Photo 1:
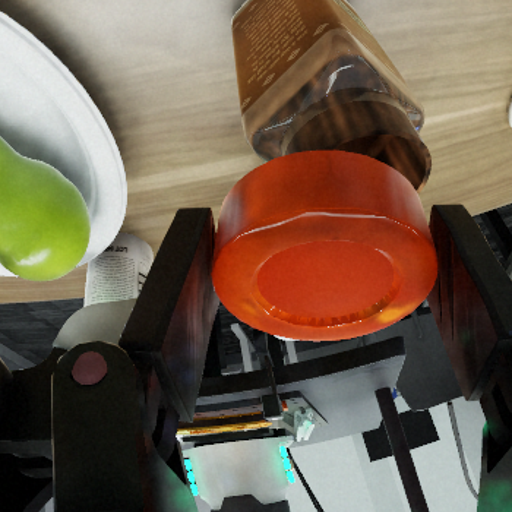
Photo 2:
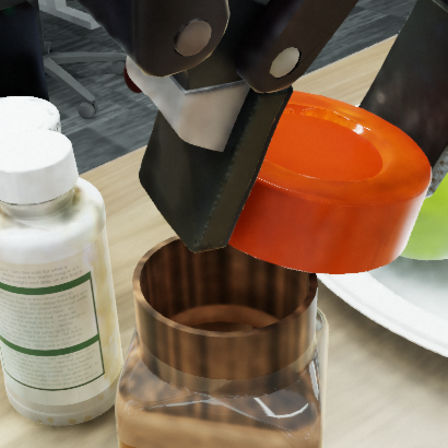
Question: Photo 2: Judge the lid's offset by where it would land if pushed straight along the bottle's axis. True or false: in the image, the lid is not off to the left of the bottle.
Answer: True

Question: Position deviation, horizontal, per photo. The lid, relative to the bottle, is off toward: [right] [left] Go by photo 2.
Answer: Right

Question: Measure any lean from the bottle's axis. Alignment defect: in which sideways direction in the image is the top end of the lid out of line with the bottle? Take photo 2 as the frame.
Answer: Right

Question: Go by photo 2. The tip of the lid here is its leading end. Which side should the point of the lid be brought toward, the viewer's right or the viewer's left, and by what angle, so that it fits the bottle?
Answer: The viewer's right, 14°

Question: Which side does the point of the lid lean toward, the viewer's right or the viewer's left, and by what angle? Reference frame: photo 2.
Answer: The viewer's left, 14°

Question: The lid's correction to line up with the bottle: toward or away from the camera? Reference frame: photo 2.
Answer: Toward
